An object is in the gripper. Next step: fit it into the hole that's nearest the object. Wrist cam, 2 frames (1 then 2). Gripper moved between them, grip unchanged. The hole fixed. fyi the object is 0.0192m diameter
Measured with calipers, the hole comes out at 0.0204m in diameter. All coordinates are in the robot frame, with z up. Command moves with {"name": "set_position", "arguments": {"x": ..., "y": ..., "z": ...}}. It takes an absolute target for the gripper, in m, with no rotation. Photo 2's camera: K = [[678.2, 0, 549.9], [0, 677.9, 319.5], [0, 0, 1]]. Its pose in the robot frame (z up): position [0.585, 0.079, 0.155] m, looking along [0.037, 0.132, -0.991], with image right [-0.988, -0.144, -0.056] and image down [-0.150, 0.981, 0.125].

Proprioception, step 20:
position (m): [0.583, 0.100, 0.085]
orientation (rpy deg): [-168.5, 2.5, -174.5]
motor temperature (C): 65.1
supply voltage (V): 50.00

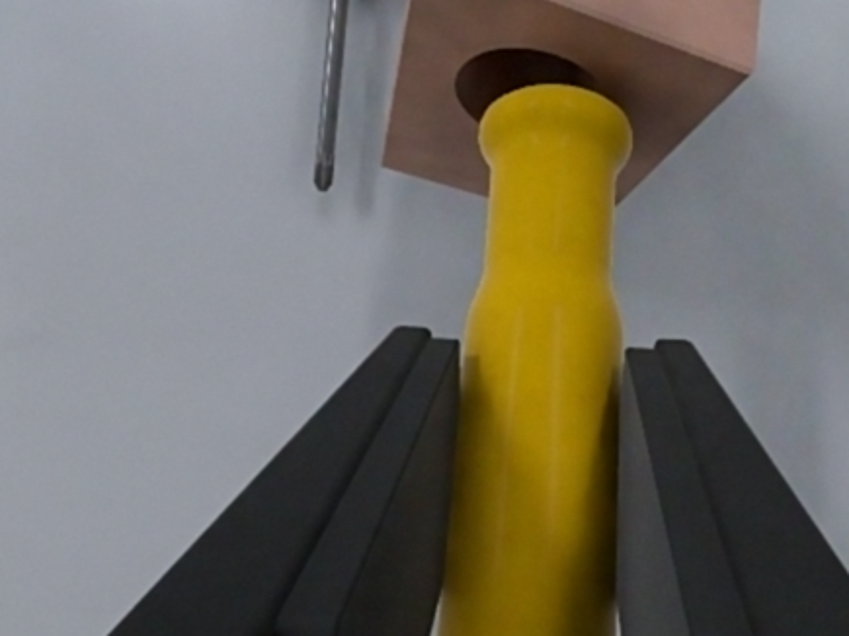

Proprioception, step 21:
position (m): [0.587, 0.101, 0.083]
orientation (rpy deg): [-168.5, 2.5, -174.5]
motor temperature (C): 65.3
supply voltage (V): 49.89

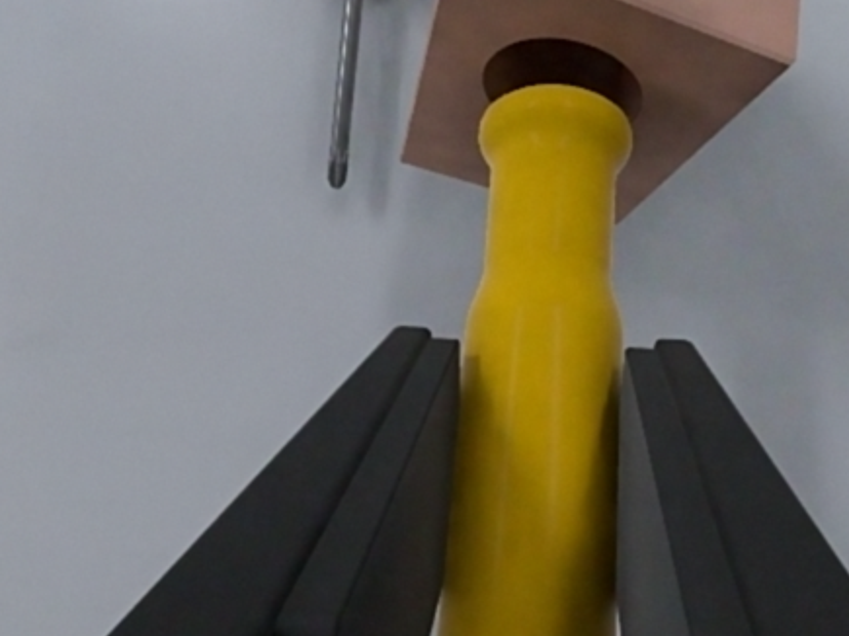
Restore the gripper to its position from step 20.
{"name": "set_position", "arguments": {"x": 0.583, "y": 0.100, "z": 0.085}}
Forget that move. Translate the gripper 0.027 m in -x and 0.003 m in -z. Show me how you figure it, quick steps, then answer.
Now at [0.587, 0.101, 0.083]
Move by [-0.027, 0.000, -0.003]
x: 0.587 - 0.027 = 0.560
y: 0.101 + 0.000 = 0.101
z: 0.083 - 0.003 = 0.080
Answer: {"name": "set_position", "arguments": {"x": 0.560, "y": 0.101, "z": 0.080}}
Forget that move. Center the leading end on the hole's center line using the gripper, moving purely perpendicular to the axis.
{"name": "set_position", "arguments": {"x": 0.587, "y": 0.100, "z": 0.085}}
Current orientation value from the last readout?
[-168.5, 2.5, -174.5]
